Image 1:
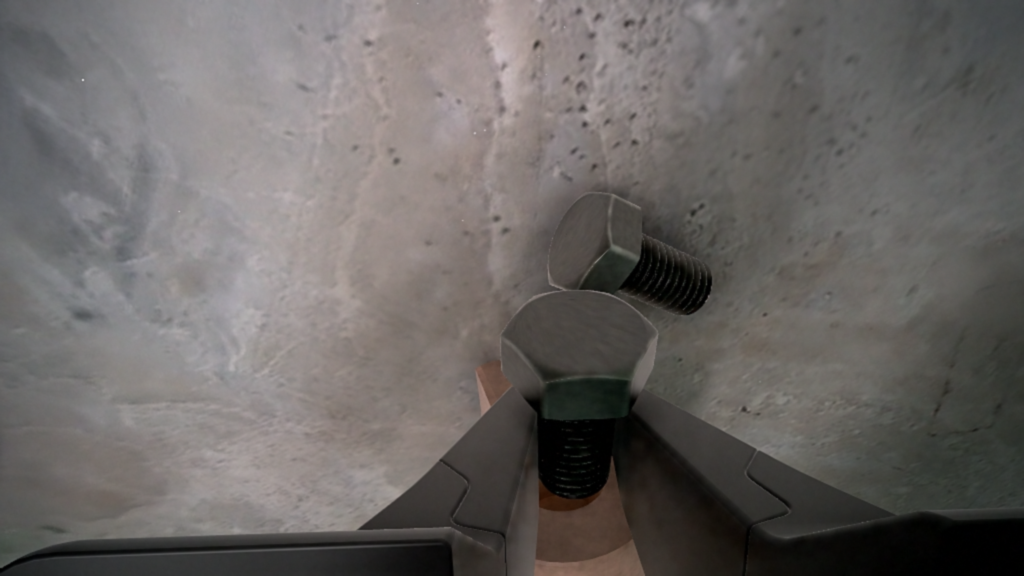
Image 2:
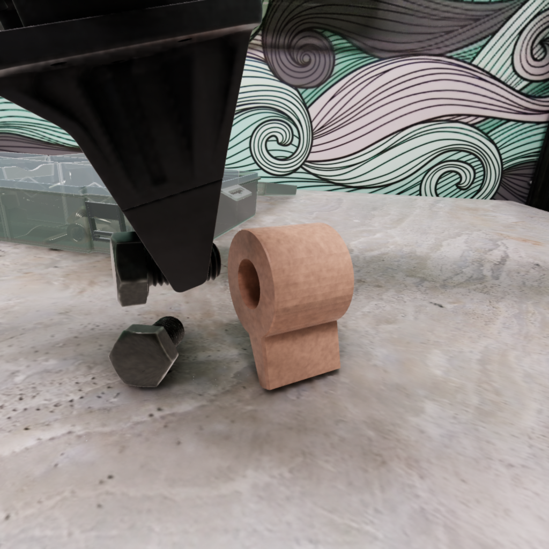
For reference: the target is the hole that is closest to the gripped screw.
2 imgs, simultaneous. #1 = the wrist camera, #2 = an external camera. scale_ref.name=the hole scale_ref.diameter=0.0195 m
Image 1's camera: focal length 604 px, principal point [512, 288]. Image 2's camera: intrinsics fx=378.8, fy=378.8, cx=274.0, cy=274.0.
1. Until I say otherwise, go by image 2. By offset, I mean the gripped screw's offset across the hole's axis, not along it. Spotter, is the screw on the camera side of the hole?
Yes

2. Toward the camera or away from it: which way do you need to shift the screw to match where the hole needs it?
Away

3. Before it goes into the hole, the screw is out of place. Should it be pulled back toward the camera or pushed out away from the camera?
Pushed out

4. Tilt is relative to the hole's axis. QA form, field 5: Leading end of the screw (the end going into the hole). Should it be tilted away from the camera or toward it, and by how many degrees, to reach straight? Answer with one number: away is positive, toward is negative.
2°

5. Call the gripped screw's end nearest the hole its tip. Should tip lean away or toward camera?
away

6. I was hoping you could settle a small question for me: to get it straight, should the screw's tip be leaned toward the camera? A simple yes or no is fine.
No

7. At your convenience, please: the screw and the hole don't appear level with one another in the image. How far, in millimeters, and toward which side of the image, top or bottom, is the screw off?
Toward the top, 10 mm

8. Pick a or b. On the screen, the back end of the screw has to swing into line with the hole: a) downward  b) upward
a
